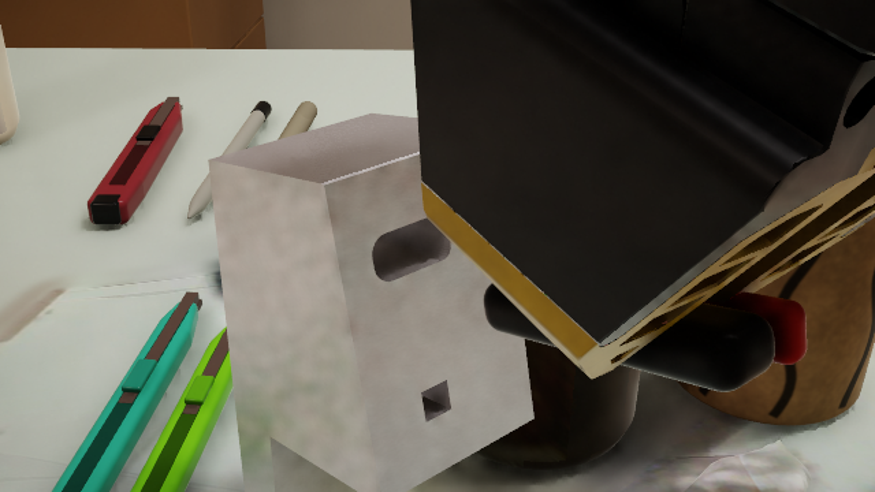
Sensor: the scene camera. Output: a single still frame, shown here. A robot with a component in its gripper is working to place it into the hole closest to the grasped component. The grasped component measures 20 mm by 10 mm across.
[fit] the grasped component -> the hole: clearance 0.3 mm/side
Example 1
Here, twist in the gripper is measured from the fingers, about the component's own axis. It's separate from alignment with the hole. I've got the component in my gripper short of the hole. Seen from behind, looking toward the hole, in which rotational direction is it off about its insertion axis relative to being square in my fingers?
Counter-clockwise
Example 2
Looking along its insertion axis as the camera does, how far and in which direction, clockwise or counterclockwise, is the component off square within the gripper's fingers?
It's 2° counterclockwise off square in the fingers.
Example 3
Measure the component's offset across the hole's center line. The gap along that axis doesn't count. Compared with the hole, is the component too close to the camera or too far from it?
Too far
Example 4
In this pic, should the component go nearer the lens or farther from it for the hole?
Nearer
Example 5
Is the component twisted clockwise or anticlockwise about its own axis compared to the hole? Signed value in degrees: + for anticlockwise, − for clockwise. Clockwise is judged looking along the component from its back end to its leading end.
-2
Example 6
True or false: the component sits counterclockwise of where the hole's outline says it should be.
False.
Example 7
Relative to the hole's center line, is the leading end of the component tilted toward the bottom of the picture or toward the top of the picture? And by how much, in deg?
3° down
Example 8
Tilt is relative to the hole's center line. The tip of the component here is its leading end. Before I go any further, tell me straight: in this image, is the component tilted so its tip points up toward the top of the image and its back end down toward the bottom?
No
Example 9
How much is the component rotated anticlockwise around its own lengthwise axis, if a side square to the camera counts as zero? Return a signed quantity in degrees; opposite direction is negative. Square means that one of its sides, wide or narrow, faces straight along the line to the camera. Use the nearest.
27
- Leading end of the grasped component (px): [515, 291]
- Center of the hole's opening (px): [412, 248]
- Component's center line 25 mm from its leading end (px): [618, 314]
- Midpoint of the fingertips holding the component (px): [601, 336]
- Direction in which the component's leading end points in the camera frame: [-0.64, -0.12, 0.76]
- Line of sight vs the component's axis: 45°
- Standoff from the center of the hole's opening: 31.7 mm
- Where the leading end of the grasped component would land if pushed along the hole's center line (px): [413, 262]
